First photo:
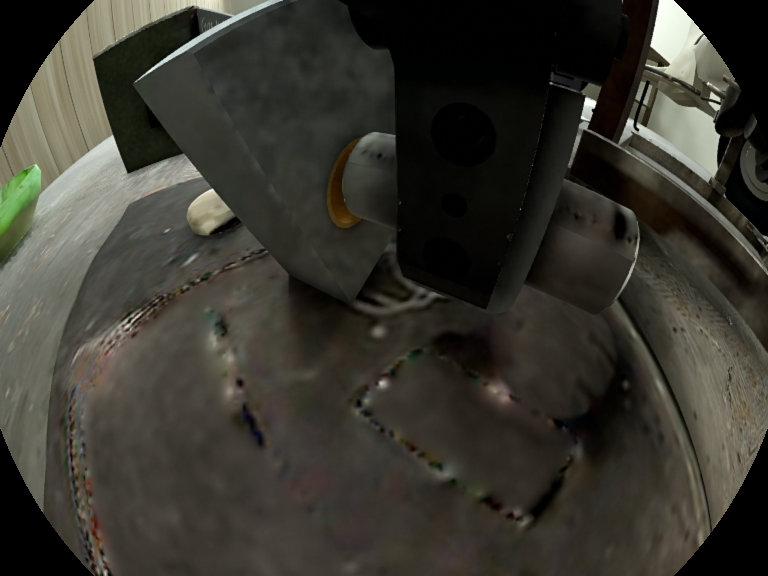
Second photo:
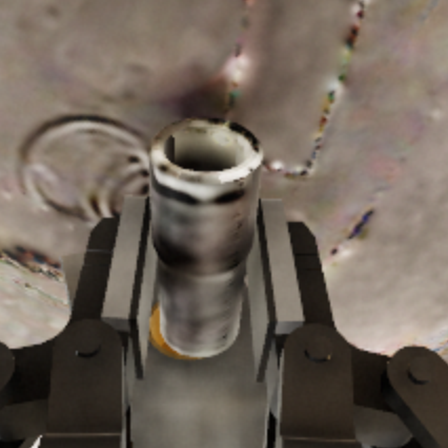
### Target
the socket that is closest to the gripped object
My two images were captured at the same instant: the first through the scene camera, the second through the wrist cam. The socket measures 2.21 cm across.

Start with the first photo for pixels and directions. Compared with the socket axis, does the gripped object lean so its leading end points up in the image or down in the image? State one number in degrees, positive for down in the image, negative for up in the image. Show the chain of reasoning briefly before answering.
Leading end at (365, 174)
50 mm back along its center line: (579, 246)
If it were straight, that would be at (577, 249)
The difference has a component of 2.8 px up in the image
At about 4.86 px/mm, that's 2.8 / 4.86 = 0.6 mm
Its back end leans asin(0.6 / 50) = 1° that way, so its leading end points down in the image
Final answer: 1

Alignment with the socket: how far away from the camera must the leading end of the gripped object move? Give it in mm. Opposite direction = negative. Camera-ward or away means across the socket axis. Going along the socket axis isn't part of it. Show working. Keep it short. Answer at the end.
The first photo: leading end at (365, 174), socket at (357, 183)
The second photo: leading end at (199, 328), socket at (189, 324)
Let g be the gap along the axis, d the offset away from the first photo's camera, and s the offset downward in the first photo
s ≈ -2.9 mm
In the first photo it looks 1.4 mm out along the axis: 0.86 g + 0.51 d + 0.01 s = 1.4
In the second photo it looks 2.7 mm across the axis (right is positive): -0.84 d + 0.54 s = 2.7
Solving: g = 4.7 mm, d = -5.1 mm
Final answer: 5.1

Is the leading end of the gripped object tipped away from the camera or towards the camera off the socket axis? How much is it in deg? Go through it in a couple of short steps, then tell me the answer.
If it were straight, the gripped object would be seen about 60° from end-on
It's seen about 59° from end-on
Its back end leans 60 - 59 = 1° towards the camera, so its leading end points away from the camera
Final answer: Away, 1 deg
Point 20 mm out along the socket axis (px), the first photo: (427, 204)
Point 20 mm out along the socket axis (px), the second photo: (189, 275)
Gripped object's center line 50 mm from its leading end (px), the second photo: (204, 178)
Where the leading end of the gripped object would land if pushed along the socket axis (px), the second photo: (199, 338)
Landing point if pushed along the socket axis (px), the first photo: (350, 170)
